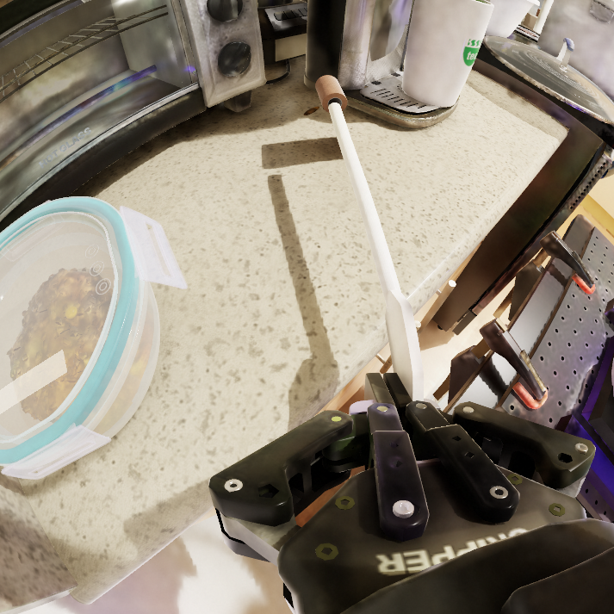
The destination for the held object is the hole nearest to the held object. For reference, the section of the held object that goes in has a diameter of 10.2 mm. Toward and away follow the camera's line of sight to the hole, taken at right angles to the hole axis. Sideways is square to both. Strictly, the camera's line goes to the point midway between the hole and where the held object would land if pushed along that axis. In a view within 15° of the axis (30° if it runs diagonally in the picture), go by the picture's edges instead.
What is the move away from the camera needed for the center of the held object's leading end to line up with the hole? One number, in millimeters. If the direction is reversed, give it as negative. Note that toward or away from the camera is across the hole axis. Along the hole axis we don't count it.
+3.2
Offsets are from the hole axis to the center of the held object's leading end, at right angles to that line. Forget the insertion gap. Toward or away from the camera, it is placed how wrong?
Too much toward the camera
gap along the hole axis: 10.0 mm
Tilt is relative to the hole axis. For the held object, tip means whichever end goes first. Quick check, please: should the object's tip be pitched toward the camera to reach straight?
No
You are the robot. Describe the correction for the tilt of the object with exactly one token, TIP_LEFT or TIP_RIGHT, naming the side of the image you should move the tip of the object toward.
TIP_LEFT
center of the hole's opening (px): (334, 103)
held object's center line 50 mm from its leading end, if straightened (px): (346, 138)
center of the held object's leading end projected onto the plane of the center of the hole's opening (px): (331, 101)
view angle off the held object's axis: 36°
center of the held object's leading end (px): (334, 106)
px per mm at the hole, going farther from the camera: 1.0
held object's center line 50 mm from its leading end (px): (344, 143)
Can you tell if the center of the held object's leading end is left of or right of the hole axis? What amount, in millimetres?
left, 1.6 mm
